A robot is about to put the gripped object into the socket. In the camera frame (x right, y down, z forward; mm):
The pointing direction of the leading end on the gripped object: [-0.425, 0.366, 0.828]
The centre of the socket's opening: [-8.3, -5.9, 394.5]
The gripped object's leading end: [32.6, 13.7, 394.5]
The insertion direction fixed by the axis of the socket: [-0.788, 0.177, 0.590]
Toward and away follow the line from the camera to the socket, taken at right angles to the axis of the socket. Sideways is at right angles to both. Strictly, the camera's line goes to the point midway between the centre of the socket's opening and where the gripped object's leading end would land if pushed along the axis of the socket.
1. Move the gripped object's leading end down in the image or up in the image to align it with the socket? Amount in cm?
Up, 2.77 cm
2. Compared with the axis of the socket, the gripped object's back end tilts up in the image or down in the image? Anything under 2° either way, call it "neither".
Up
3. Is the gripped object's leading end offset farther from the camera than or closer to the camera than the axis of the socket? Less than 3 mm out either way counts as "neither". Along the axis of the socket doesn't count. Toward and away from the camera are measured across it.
Farther
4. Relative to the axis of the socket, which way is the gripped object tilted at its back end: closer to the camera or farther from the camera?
Closer
